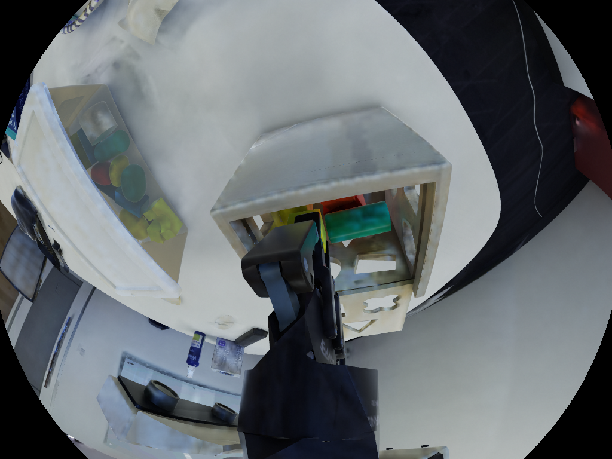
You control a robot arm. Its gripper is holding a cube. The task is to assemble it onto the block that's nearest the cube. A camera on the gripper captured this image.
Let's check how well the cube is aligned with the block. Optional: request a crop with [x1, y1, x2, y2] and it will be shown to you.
[250, 170, 350, 270]
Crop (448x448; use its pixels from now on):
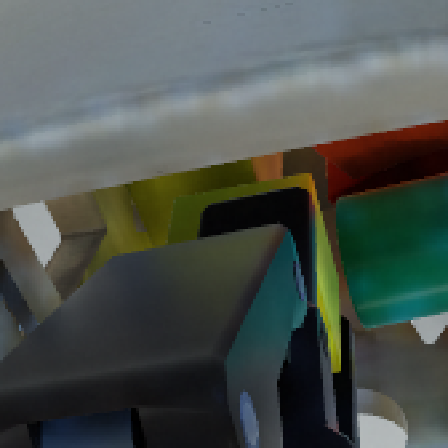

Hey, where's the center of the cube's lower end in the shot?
(258, 238)

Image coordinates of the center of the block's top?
(202, 213)

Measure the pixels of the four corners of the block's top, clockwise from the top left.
(119, 177), (246, 150), (281, 248), (162, 270)

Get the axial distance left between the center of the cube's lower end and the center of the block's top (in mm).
10.4

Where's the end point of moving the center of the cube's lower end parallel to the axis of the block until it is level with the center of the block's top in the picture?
(260, 208)

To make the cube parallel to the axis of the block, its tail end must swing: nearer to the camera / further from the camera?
Further

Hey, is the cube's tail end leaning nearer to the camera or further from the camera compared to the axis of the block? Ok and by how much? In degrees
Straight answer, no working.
3° nearer

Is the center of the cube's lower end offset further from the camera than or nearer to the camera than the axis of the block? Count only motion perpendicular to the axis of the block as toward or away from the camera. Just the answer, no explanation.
Nearer

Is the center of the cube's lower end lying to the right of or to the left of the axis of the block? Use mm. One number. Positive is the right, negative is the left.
+12.8

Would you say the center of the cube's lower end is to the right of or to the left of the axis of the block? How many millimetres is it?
12.8 mm right

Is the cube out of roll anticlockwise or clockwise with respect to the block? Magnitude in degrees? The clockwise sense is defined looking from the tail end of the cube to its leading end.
2° clockwise

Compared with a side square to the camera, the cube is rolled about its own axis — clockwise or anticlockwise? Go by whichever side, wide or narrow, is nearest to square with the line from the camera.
Anticlockwise
